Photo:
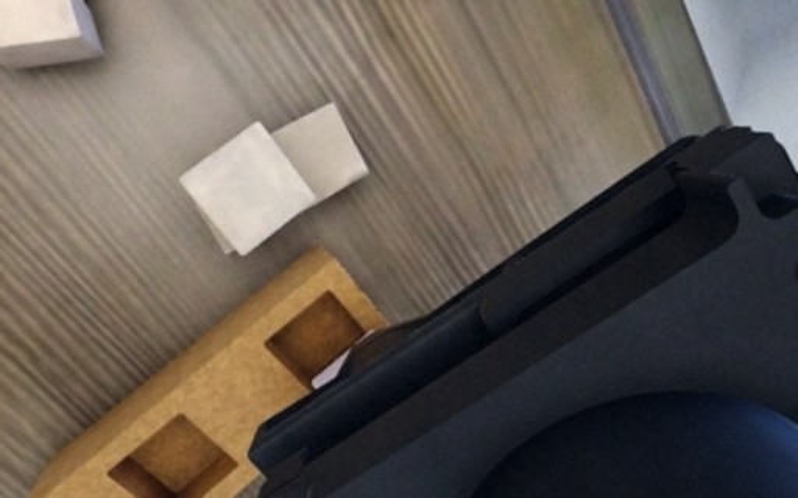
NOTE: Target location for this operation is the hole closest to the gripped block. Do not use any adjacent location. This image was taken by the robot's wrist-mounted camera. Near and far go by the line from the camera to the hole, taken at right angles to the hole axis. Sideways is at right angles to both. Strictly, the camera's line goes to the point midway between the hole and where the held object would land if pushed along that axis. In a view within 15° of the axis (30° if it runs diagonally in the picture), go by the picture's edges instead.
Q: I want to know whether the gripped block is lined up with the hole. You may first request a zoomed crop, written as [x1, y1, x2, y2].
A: [220, 180, 500, 460]
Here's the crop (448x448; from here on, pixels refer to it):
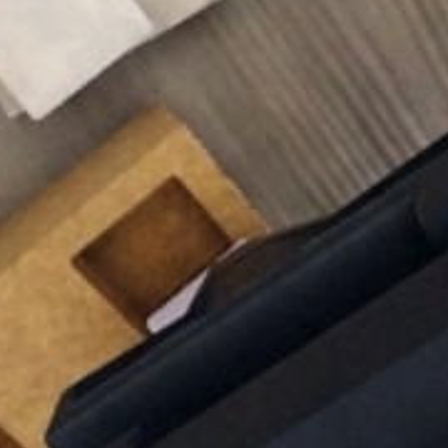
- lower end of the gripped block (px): [231, 327]
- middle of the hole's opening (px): [163, 262]
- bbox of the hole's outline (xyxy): [67, 171, 251, 350]
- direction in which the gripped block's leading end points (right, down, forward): [-0.45, 0.07, 0.89]
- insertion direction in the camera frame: [-0.33, -0.15, 0.93]
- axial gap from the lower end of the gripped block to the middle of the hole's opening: 8 mm
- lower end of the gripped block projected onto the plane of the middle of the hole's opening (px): [222, 312]
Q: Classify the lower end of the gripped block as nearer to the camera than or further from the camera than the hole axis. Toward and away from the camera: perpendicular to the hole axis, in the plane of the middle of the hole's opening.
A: further
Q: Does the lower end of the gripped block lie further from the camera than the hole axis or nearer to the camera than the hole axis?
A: further
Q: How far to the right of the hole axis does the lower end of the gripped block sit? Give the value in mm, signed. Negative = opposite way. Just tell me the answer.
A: 6
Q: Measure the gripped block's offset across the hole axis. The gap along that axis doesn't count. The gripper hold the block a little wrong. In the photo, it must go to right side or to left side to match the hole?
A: Left side
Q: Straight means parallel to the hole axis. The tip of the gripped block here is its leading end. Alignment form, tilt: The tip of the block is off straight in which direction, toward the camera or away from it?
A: The tip is off straight by 8° away from the camera.
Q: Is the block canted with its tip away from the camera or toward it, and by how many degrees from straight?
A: Tip away from the camera, 8°
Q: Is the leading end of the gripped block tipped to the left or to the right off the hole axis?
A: left
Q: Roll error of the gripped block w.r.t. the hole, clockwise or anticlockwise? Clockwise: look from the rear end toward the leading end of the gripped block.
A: clockwise
